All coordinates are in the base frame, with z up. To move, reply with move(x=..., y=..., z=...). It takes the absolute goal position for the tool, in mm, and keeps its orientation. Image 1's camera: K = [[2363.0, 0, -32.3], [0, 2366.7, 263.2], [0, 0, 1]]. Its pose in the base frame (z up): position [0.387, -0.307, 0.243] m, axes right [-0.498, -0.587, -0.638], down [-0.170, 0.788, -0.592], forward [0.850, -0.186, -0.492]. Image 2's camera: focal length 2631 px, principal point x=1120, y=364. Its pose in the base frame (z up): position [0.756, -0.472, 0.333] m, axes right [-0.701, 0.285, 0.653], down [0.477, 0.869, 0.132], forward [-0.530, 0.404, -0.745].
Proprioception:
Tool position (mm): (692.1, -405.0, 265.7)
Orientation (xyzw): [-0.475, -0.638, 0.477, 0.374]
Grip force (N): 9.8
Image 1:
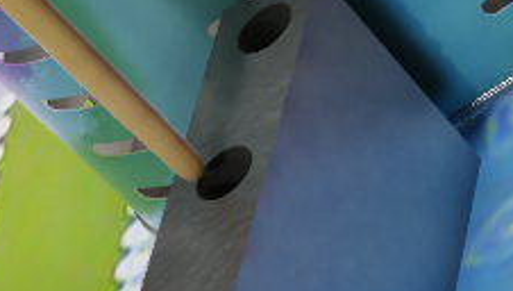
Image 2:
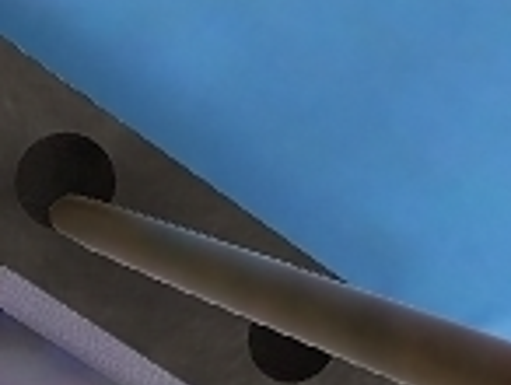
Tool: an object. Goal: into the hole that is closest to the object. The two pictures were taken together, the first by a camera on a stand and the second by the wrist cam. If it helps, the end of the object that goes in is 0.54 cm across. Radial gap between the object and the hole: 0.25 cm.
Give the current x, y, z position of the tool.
(692.1, -405.0, 265.7)
